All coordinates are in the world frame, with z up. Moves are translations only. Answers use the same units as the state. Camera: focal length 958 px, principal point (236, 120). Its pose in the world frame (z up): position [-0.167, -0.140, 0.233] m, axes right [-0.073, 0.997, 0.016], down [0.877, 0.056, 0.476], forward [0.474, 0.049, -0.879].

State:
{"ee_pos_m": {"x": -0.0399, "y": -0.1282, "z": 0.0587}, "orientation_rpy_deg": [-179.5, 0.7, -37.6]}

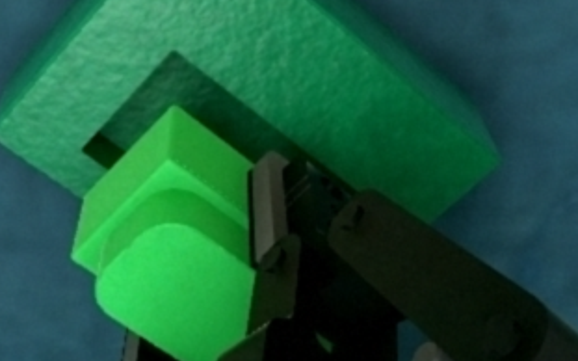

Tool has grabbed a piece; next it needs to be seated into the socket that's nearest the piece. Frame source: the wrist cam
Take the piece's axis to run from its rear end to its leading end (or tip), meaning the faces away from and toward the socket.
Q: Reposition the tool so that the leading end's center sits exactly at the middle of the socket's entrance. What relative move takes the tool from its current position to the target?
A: {"x": -0.0028, "y": -0.0005, "z": -0.0169}
